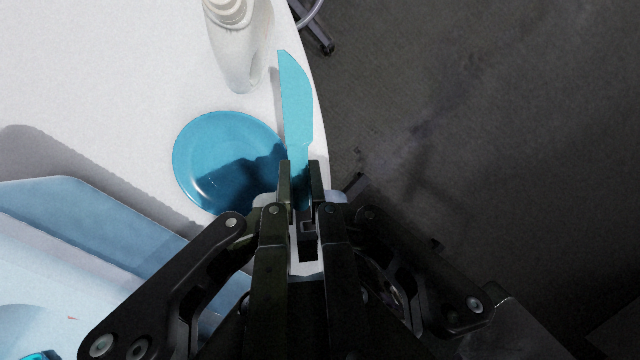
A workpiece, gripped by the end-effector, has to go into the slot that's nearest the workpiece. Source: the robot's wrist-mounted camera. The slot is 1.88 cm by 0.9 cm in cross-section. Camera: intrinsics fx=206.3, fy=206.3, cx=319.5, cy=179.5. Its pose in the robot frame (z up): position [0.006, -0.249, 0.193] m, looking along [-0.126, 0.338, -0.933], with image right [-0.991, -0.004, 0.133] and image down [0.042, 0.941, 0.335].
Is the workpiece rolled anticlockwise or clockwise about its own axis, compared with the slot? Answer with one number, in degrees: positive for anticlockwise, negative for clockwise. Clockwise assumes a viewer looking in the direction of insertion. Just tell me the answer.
-4
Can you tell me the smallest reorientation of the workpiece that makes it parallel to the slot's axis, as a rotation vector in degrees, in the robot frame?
[-2, 0, 1]
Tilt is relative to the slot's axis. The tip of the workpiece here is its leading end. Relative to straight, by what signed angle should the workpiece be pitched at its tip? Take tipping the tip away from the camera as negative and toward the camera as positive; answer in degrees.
-2°
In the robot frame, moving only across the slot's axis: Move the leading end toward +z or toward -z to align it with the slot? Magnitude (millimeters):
9 mm +z
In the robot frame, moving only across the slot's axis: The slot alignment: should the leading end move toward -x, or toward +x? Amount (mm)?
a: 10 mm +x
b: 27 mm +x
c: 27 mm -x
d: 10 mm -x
d
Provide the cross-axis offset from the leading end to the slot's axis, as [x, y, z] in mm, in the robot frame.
[-9.8, 2.6, 9.4]
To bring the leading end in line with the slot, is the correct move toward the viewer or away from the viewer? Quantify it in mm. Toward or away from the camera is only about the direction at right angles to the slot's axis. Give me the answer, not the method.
9 mm toward
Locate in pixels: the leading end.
(300, 210)
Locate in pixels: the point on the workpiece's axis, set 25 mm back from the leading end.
(299, 184)
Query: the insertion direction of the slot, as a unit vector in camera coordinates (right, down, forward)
[0.00, 0.79, 0.61]
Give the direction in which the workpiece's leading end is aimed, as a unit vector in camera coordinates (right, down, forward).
[-0.01, 0.81, 0.59]
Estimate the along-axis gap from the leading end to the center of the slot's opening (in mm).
8
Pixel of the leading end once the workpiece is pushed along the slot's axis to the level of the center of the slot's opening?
(301, 216)
